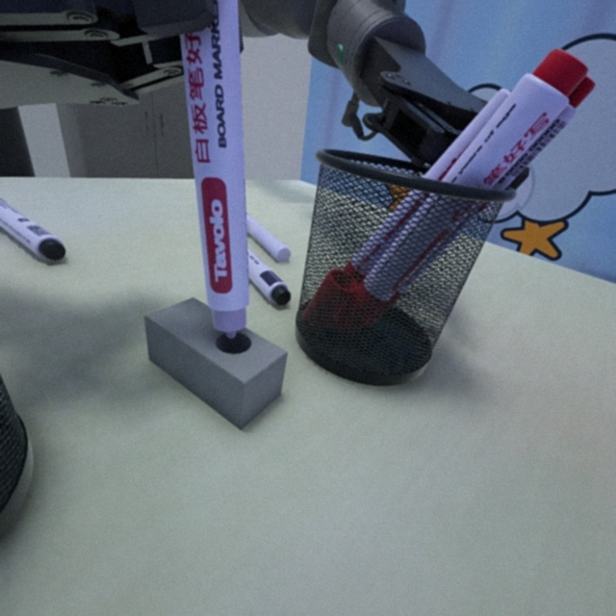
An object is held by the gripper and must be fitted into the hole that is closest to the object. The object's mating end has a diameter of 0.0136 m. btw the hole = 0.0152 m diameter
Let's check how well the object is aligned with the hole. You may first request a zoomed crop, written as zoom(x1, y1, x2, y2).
zoom(170, 260, 310, 400)
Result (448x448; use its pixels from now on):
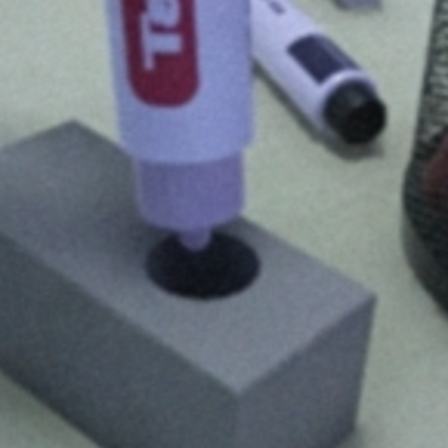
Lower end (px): (195, 248)
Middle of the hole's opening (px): (203, 263)
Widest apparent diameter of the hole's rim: 116 px
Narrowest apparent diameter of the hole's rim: 69 px
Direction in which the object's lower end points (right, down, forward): [-0.04, 0.91, 0.41]
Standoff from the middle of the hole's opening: 1.4 mm
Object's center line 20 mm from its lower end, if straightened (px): (202, 120)
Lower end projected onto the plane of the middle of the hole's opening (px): (195, 256)
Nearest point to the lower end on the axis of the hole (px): (203, 255)

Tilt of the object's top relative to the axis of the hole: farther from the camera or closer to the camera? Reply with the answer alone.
Farther

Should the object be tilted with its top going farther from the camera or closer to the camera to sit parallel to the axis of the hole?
Closer

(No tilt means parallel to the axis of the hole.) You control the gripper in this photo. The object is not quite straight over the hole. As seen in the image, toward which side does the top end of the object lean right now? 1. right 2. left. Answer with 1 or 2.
2

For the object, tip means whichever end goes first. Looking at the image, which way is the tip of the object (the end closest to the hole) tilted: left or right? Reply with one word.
right

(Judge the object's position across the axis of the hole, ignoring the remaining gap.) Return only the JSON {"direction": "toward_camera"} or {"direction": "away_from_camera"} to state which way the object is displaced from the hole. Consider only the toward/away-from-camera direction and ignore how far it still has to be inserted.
{"direction": "away_from_camera"}

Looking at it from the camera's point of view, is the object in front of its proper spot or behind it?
behind
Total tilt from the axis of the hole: 9°
